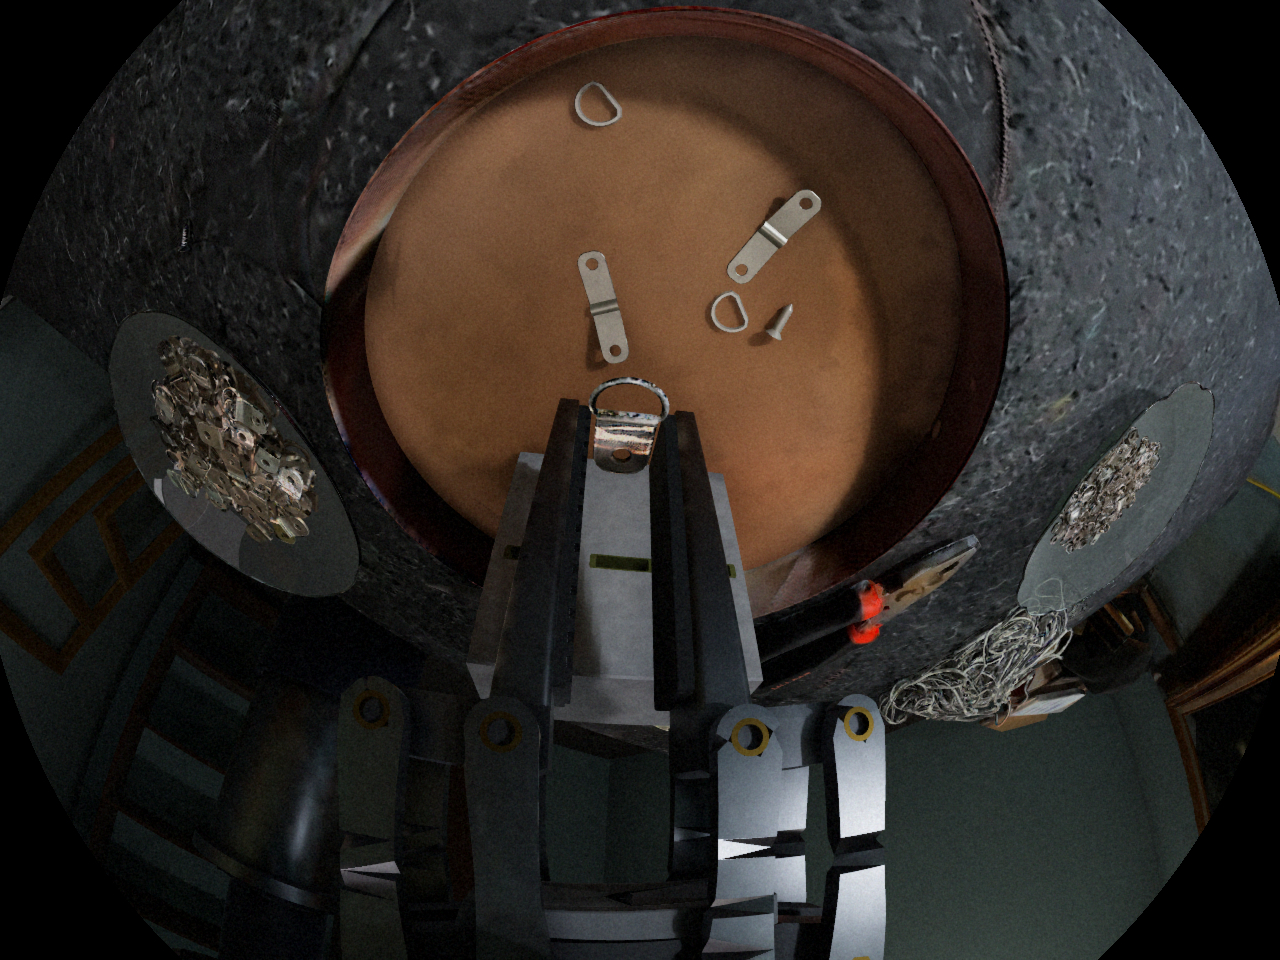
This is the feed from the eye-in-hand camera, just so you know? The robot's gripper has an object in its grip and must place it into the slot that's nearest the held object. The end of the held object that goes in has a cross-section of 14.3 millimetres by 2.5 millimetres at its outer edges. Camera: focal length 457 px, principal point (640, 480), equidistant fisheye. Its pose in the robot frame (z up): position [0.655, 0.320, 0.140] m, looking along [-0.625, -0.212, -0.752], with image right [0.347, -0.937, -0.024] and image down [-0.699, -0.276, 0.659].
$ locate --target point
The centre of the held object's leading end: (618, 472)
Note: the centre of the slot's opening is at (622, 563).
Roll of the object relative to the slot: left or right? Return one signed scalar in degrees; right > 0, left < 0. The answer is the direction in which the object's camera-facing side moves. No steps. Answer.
-0.5

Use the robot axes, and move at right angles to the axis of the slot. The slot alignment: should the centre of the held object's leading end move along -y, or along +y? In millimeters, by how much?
4.9 mm -y
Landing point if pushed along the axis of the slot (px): (606, 551)

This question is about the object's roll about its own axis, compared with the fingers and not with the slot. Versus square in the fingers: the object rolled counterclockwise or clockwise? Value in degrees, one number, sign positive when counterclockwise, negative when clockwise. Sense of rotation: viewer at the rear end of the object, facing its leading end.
-1.7

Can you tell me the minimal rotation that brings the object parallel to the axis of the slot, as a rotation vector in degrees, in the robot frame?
[-1, 7, 0]

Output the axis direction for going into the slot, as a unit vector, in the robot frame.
[-0.98, -0.21, 0.00]
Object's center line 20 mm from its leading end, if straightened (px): (628, 408)

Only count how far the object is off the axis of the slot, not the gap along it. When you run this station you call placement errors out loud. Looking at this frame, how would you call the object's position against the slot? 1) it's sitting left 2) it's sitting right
1

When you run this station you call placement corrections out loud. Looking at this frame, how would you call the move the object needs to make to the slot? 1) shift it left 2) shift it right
2

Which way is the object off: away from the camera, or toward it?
away
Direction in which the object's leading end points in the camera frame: [-0.14, 0.66, 0.74]

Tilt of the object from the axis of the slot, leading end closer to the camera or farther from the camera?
Farther

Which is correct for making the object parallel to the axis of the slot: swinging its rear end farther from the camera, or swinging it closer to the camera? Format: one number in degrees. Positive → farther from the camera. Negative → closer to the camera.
7.1
